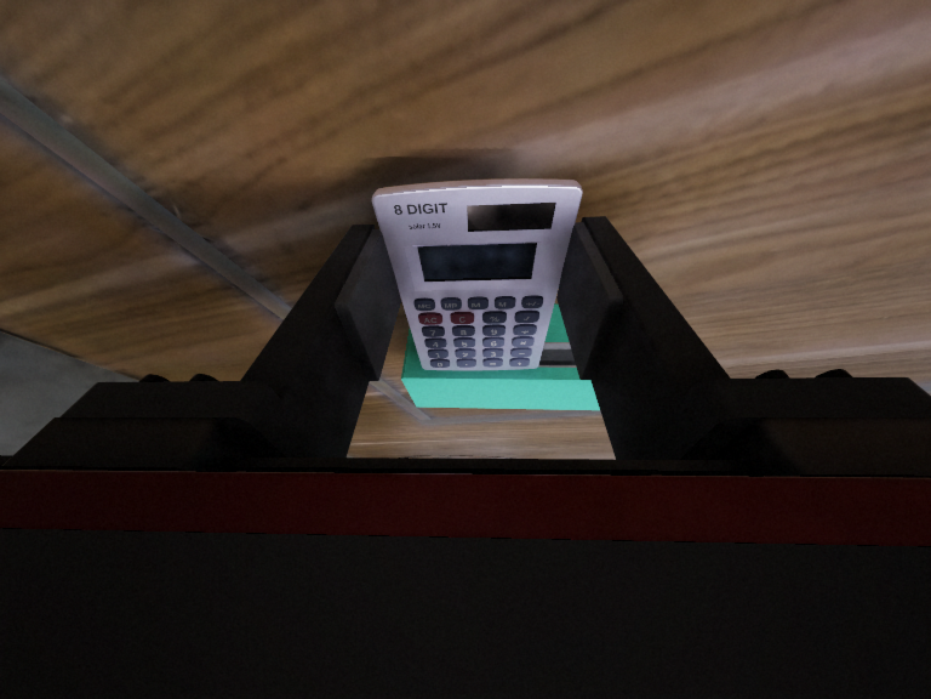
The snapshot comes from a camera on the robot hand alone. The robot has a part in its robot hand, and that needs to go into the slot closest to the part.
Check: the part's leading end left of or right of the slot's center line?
Left
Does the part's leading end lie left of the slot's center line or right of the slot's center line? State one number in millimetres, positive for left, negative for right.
25.2
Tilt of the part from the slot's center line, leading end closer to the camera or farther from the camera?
Closer
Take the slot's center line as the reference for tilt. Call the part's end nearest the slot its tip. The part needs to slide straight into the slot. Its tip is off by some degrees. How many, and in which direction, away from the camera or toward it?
5 degrees, toward the camera.
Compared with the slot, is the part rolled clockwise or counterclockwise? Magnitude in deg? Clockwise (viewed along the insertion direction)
Counterclockwise, 2°
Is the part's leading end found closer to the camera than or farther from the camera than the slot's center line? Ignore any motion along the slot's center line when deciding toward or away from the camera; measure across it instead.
Closer
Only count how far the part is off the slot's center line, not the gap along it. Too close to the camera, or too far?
Too close.
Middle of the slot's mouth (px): (533, 354)
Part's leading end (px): (479, 365)
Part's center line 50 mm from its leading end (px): (477, 288)
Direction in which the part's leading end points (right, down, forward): [0.05, 0.59, 0.81]
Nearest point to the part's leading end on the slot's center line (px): (533, 352)
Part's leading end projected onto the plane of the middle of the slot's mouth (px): (479, 367)
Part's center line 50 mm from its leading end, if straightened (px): (476, 298)
